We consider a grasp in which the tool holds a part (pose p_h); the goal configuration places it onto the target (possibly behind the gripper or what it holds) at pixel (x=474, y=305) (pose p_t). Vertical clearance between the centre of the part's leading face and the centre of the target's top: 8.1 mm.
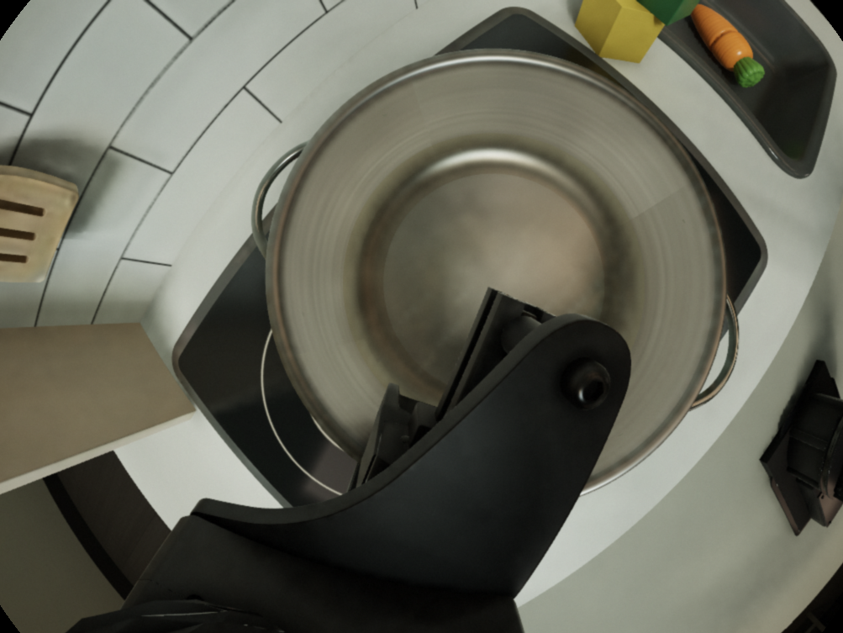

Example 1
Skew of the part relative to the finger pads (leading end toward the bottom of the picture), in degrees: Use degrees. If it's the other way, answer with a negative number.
6

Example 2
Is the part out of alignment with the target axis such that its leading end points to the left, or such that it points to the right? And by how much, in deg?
Right, 2 degrees

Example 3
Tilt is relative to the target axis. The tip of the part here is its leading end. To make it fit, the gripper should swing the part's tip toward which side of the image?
Left

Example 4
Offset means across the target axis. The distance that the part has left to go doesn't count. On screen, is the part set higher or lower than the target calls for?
higher

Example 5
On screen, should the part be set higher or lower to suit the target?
lower
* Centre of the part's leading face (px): [495, 281]
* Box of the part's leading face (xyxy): [368, 160, 618, 410]
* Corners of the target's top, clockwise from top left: [517, 10], [764, 253], [404, 601], [174, 362]
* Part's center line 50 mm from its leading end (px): [507, 259]
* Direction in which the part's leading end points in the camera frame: [0.16, -0.02, 0.99]
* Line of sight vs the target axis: 2 degrees
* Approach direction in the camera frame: [0.13, -0.04, 0.99]
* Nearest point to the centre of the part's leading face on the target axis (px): [474, 304]
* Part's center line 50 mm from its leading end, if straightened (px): [514, 263]
